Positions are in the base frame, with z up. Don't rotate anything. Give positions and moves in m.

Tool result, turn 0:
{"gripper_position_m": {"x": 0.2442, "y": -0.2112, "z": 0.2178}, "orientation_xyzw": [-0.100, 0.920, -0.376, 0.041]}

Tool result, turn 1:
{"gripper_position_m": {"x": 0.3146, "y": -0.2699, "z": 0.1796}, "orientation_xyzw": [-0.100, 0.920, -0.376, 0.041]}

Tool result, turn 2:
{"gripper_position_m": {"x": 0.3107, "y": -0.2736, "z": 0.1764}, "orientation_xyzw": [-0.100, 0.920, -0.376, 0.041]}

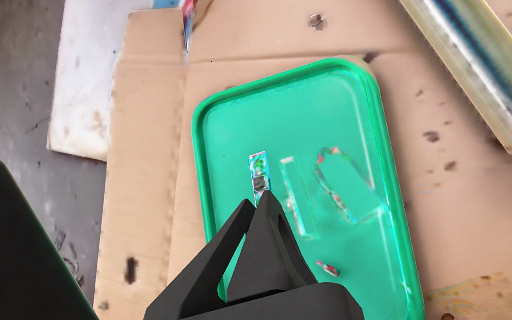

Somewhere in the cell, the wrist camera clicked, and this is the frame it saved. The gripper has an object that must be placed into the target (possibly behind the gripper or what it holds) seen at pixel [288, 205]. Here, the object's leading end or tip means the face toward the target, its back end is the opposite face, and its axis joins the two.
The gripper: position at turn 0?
{"x": 0.2442, "y": -0.2112, "z": 0.2178}
